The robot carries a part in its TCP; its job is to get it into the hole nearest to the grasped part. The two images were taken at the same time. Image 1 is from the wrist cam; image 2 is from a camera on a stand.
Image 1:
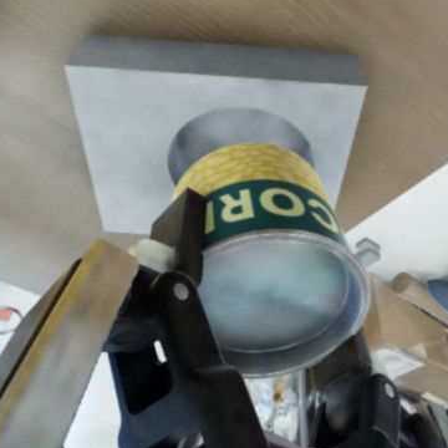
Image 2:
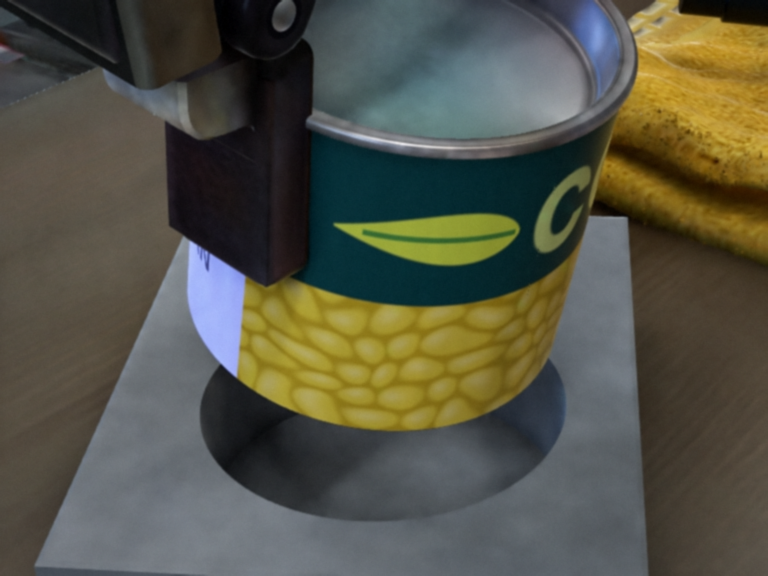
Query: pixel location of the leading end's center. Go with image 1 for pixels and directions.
(248,209)

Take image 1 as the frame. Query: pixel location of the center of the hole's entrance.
(240,168)

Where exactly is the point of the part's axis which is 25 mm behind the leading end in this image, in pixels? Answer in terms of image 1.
(255,249)

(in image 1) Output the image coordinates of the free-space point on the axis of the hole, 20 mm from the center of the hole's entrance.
(238,199)

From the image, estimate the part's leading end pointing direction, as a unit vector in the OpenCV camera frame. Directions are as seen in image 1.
[-0.11, -0.52, 0.85]

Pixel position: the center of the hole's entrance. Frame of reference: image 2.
(382,398)

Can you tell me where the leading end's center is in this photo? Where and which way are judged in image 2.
(373,297)

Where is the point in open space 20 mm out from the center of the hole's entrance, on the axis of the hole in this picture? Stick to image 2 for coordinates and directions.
(378,308)

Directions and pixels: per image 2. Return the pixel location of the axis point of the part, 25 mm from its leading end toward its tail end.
(392,183)

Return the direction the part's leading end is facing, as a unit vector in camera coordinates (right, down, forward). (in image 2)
[-0.13, 0.75, 0.65]

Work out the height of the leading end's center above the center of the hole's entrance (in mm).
25 mm

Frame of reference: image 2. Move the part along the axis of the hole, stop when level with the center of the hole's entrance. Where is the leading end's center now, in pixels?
(378,413)

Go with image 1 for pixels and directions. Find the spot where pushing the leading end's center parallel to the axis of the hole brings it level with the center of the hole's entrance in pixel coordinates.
(250,169)

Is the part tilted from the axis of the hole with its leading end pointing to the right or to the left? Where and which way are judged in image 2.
left

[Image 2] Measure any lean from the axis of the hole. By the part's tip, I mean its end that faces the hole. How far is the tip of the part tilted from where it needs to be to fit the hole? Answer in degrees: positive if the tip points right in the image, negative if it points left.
-9°

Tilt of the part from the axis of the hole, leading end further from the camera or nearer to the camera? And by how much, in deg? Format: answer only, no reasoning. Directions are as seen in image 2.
further, 9°

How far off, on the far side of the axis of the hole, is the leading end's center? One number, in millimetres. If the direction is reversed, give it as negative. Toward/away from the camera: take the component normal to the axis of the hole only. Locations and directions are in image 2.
-5

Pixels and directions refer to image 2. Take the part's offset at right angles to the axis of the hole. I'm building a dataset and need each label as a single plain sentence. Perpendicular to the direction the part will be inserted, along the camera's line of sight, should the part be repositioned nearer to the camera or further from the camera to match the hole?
It should be repositioned further from the camera.

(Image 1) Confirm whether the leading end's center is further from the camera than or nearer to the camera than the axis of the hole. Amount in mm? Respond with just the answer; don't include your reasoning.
0 mm
